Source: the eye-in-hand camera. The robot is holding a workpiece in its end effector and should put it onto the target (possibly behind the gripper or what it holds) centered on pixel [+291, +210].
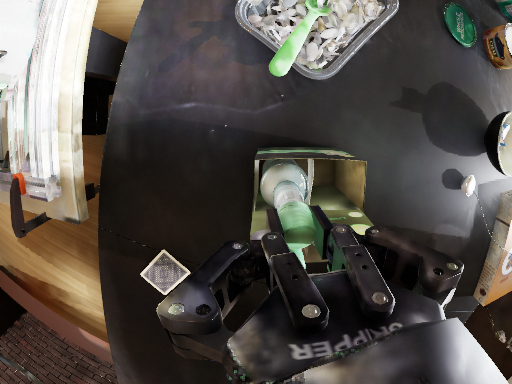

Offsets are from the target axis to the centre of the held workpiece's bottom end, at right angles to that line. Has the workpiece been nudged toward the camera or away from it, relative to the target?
Toward it
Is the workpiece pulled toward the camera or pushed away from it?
pulled
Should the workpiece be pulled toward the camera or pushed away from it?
pushed
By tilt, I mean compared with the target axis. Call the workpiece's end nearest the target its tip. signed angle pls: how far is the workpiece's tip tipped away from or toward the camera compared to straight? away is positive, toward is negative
-24°
